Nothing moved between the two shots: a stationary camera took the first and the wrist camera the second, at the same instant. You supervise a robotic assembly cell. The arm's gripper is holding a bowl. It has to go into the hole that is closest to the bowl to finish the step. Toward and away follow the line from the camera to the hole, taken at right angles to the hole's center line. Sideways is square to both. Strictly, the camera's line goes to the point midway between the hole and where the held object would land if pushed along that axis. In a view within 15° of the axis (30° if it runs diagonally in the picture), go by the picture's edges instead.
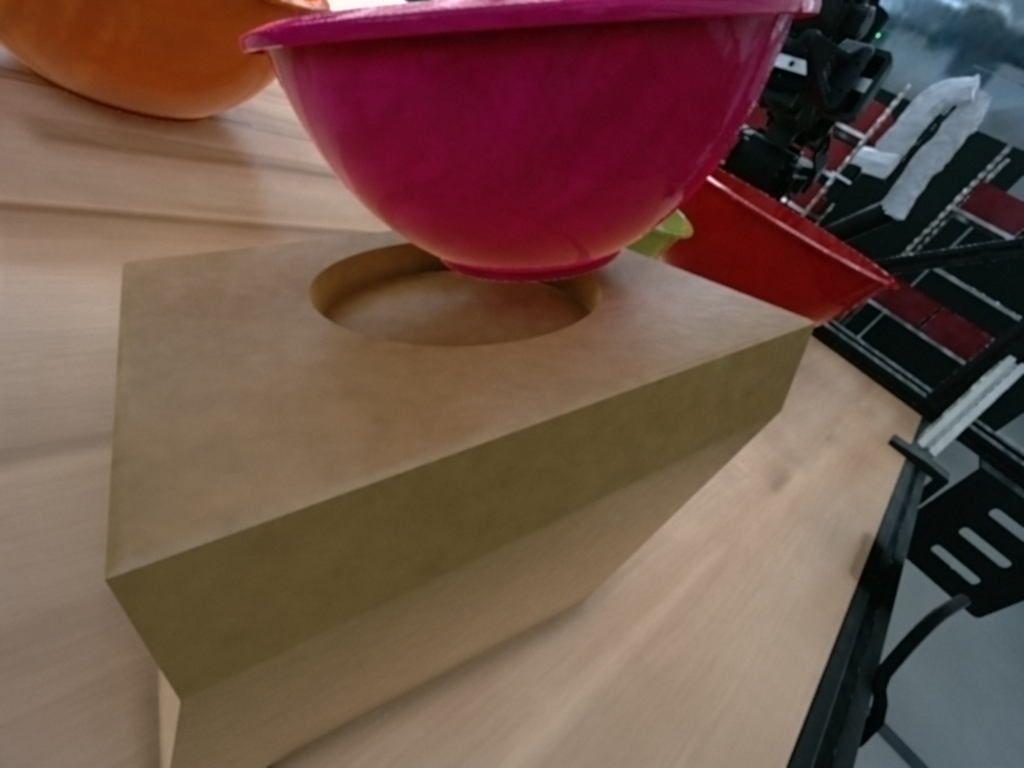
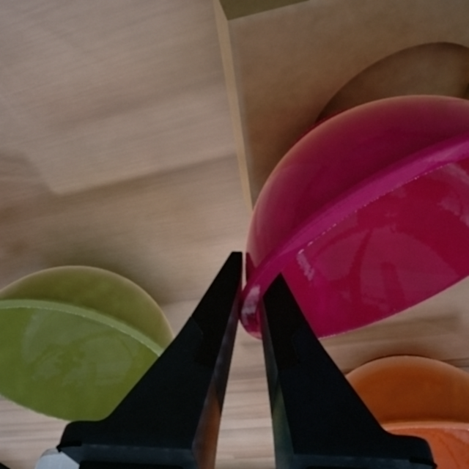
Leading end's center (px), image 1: [530, 247]
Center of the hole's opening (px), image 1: [459, 280]
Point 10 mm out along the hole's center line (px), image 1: [458, 241]
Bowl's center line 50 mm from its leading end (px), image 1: [522, 27]
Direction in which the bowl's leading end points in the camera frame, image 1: [0.05, 0.83, 0.55]
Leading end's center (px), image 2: [336, 157]
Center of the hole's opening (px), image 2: [393, 126]
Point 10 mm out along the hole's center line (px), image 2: [405, 144]
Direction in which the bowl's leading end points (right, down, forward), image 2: [-0.32, -0.79, 0.52]
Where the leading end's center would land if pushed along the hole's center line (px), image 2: [333, 150]
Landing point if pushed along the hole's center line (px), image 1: [529, 261]

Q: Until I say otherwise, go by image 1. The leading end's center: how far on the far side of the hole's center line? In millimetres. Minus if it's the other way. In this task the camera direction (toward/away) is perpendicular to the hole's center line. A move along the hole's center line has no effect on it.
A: 16.6

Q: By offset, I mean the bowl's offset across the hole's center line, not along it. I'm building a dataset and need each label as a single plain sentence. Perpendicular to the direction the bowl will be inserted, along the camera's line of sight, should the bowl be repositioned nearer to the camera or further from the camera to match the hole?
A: It should be repositioned nearer to the camera.

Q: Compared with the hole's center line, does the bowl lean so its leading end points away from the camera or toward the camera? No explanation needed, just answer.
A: Away

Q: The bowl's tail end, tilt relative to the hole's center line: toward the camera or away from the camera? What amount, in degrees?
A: Toward, 2°
